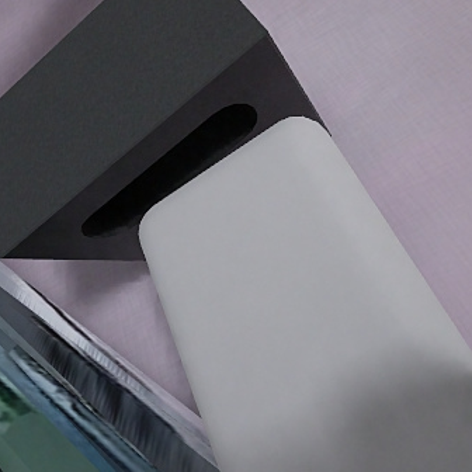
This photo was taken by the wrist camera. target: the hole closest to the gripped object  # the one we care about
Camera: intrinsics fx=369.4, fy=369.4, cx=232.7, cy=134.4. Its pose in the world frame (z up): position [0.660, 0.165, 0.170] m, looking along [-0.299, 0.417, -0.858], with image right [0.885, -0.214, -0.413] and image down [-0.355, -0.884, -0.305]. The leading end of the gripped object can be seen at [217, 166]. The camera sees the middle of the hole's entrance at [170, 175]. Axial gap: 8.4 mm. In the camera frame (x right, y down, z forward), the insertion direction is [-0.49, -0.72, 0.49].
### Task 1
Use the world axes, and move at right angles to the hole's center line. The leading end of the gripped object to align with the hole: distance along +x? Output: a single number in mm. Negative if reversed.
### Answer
-15
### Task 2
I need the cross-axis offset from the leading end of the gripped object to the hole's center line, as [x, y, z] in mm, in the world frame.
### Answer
[-15.2, -5.2, 0.1]
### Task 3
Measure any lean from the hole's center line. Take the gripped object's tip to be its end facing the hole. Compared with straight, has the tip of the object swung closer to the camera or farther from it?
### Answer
closer
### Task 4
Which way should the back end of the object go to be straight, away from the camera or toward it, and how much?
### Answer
Toward the camera, 6 degrees.
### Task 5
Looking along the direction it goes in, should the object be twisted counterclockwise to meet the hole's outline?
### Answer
No.
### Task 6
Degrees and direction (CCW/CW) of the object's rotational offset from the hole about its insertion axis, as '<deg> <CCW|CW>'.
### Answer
3 CCW
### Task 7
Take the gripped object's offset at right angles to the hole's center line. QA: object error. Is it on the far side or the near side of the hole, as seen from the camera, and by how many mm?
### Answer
Near side, 5 mm
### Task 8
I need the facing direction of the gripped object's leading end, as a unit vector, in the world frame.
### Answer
[-0.21, 0.97, 0.07]
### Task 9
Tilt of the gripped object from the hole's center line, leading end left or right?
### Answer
right
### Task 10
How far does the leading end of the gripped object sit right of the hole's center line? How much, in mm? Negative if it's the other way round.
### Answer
15
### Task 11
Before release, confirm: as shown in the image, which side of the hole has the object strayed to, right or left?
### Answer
Right
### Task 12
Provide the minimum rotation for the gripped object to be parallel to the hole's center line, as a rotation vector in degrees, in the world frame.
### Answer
[-4, -1, 7]
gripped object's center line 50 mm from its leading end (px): [293, 322]
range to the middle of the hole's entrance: 12.9 cm
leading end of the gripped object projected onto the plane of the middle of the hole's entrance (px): [206, 147]
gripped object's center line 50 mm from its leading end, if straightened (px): [308, 313]
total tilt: 8 degrees
